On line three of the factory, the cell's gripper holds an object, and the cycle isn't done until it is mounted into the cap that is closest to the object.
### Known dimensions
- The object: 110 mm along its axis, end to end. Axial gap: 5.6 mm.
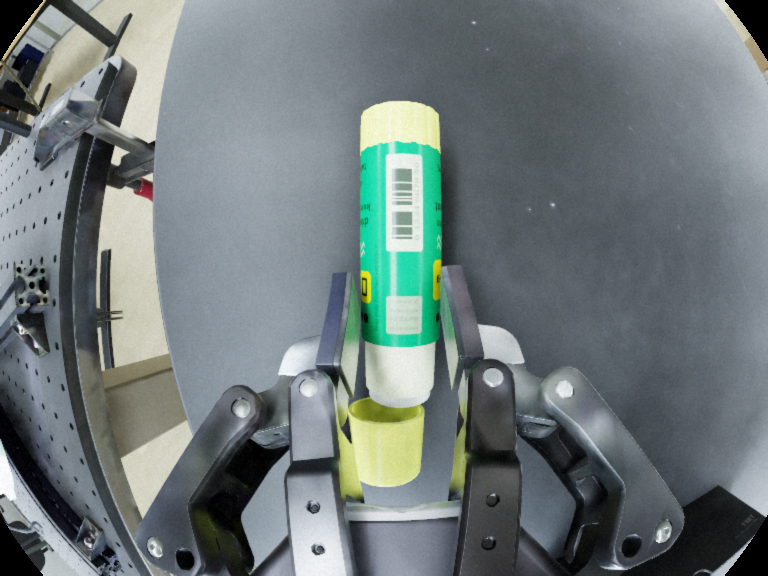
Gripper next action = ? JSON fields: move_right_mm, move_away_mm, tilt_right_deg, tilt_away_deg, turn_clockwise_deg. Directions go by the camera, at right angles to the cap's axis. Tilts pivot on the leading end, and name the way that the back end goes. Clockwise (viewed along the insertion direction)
{"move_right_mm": -5.2, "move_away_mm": -2.9, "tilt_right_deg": 1, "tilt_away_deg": 7, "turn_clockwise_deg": 0}
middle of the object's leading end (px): (399, 393)
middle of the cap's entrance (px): (386, 408)
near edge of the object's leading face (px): (399, 408)
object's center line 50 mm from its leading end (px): (400, 270)
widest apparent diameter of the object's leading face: 61 px
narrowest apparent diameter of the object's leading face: 27 px
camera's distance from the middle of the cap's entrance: 12.7 cm
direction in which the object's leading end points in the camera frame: [0.00, 0.99, 0.12]
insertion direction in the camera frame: [-0.01, 1.00, 0.00]
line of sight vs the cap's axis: 67.8°
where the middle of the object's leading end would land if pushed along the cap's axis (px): (399, 406)
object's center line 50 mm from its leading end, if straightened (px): (401, 270)
